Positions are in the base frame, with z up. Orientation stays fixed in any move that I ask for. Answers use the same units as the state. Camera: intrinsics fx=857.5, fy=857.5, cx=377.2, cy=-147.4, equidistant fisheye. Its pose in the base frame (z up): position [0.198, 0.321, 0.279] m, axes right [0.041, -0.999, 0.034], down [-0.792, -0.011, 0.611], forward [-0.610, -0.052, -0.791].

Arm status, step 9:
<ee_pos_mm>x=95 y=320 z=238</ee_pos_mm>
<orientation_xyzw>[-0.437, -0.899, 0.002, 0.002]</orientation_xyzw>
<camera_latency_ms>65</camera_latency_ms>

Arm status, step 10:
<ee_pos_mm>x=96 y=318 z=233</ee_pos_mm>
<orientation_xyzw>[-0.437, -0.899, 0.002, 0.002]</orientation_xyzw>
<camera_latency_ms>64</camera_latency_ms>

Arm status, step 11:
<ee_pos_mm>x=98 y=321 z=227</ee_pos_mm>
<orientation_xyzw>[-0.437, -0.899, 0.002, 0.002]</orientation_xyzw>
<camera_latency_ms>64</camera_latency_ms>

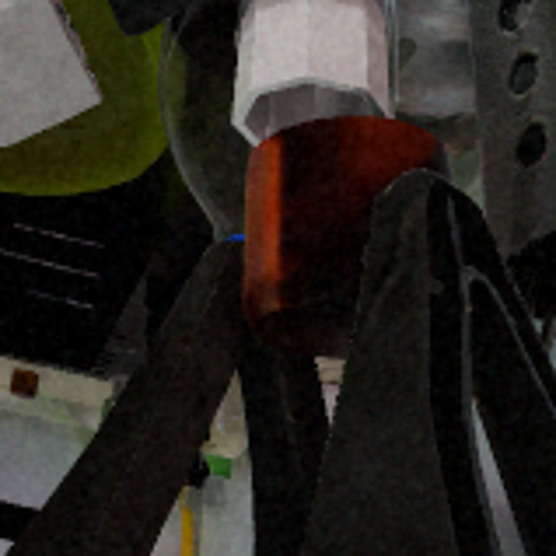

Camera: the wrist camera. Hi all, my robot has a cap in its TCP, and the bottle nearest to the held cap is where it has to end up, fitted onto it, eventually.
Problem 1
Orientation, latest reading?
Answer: [-0.437, -0.899, 0.002, 0.002]

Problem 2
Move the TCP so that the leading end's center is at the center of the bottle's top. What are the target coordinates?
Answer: x=97 y=326 z=219

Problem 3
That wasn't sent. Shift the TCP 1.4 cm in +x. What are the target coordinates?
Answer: x=112 y=321 z=227

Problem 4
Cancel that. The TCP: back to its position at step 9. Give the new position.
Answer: x=95 y=320 z=238
